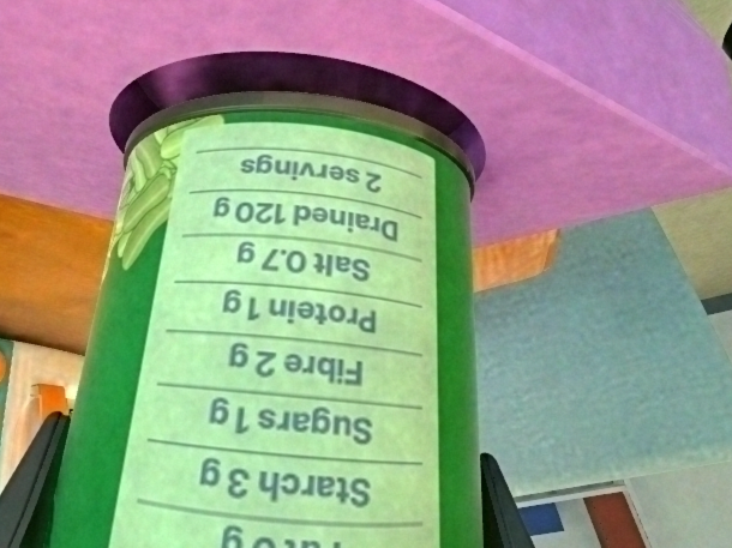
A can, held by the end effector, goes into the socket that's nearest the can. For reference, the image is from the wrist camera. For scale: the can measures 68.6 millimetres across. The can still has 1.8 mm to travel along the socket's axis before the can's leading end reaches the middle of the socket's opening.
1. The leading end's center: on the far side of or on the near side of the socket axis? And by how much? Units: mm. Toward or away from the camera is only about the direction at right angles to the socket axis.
Far side, 5.1 mm
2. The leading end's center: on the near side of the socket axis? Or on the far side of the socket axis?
Far side
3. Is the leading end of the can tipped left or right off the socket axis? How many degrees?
Left, 1 degree
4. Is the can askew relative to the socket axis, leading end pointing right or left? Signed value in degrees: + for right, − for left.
-1
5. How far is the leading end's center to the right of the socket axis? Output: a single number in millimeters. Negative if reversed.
+1.1
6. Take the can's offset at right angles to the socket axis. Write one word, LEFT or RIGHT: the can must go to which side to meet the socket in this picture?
LEFT
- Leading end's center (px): (298, 183)
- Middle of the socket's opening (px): (294, 164)
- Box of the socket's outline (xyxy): [109, 52, 485, 224]
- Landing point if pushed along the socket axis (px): (298, 175)
